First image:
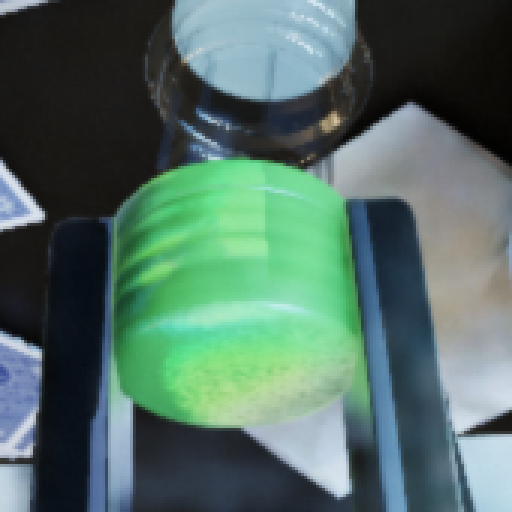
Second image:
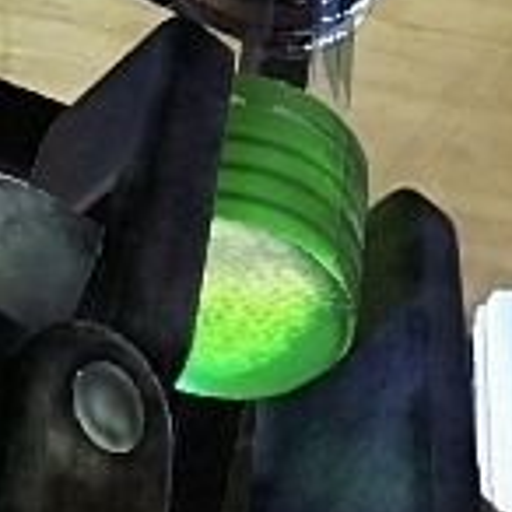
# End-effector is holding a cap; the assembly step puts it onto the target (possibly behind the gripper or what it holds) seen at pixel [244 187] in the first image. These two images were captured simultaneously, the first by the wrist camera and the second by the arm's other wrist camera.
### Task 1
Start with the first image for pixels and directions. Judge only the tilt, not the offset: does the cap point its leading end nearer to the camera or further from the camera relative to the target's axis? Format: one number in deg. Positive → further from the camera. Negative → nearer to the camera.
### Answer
-4
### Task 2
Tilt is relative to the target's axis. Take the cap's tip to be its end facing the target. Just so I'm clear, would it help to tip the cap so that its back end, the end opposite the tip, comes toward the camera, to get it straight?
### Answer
Yes
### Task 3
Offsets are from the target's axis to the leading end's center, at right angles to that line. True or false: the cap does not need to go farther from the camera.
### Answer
False
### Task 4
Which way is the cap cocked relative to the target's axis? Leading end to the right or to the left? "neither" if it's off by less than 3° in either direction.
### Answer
Left
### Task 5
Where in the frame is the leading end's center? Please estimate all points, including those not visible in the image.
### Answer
(233, 234)
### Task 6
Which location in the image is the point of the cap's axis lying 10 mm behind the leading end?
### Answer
(235, 311)
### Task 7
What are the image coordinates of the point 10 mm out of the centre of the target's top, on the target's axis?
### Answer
(235, 252)
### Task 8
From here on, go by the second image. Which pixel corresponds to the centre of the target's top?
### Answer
(254, 92)
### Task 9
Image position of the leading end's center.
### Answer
(242, 164)
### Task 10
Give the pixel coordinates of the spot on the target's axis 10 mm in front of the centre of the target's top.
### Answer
(243, 174)
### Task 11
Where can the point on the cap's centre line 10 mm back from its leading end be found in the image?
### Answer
(226, 247)
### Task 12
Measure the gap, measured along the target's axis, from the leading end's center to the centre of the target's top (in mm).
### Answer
8
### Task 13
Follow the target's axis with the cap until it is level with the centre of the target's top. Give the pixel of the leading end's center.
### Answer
(251, 97)
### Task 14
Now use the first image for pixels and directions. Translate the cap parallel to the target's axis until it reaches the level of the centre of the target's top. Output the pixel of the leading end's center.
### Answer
(241, 181)
